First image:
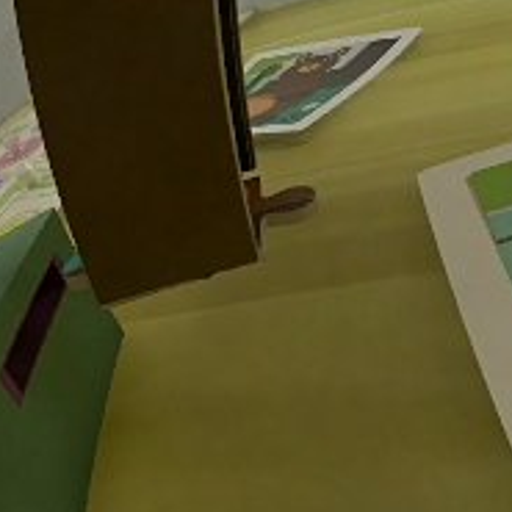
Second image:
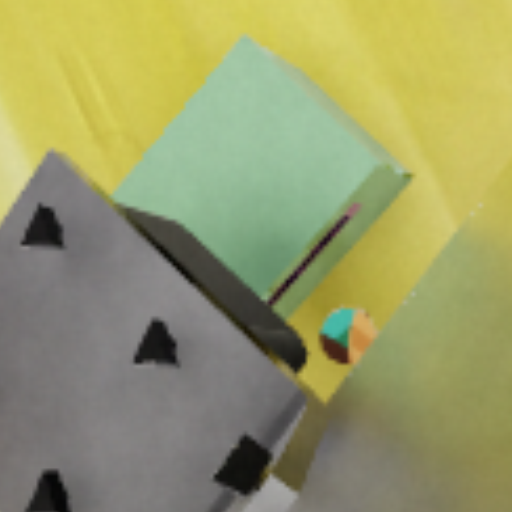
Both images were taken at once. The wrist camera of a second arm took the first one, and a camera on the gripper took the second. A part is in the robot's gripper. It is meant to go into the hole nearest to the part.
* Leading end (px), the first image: (65, 274)
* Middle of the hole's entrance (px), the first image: (37, 321)
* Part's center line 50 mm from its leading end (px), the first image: (317, 198)
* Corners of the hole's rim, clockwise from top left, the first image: (52, 260), (66, 284), (22, 394), (3, 367)
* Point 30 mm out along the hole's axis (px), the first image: (162, 261)
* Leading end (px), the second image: (326, 319)
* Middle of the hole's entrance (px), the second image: (288, 282)
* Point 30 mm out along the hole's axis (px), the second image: (407, 399)
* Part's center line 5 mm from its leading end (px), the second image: (349, 336)
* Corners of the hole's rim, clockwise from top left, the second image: (343, 215), (351, 216), (238, 344), (226, 348)
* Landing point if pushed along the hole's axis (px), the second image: (285, 278)
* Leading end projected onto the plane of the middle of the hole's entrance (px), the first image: (25, 295)
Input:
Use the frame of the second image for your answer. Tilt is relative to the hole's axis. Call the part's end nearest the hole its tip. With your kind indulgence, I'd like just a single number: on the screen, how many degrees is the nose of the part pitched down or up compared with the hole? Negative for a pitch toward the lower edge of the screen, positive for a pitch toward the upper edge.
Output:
-7°
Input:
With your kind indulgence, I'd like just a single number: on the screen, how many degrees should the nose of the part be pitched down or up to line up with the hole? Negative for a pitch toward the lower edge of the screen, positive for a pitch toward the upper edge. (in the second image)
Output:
+7°
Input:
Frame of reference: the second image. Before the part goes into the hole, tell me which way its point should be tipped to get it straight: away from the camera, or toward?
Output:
Away
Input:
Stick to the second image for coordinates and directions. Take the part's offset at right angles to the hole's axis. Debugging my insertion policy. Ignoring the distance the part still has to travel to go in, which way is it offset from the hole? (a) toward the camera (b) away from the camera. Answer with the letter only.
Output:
a
